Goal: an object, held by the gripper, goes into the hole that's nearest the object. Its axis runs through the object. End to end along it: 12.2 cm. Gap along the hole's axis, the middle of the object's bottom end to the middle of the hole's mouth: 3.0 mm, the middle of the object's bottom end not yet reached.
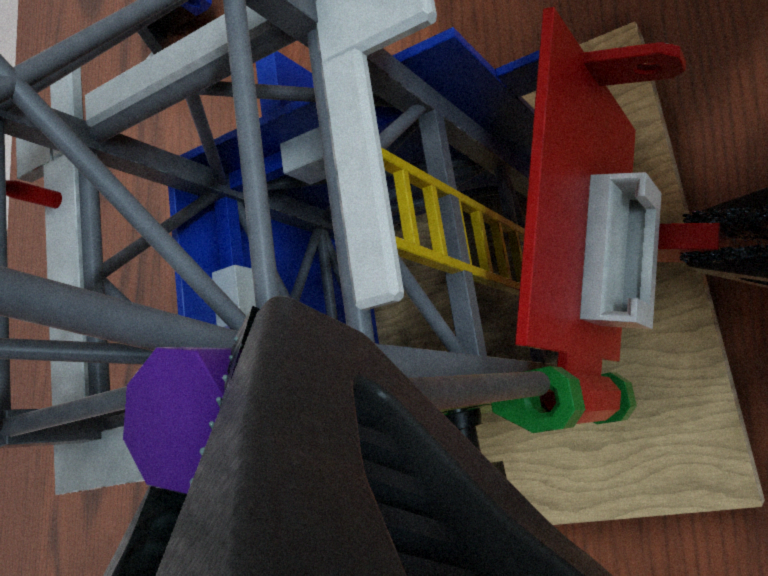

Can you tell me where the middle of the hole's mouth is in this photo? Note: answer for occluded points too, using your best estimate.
(541, 399)

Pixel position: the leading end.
(546, 382)

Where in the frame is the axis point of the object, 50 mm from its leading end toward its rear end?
(460, 390)

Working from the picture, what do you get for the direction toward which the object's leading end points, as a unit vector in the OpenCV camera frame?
[0.52, 0.08, 0.85]

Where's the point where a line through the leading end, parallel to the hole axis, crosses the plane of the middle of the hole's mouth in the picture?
(549, 382)

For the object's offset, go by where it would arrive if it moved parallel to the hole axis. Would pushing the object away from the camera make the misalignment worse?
No

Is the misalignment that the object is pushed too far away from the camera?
No

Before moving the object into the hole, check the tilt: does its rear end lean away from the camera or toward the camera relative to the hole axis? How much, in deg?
0 degrees

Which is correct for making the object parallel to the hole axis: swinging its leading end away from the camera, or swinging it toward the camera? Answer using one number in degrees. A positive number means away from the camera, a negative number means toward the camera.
0

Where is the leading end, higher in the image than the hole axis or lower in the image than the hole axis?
Higher

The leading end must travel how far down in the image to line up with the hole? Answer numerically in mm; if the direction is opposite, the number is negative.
4.3
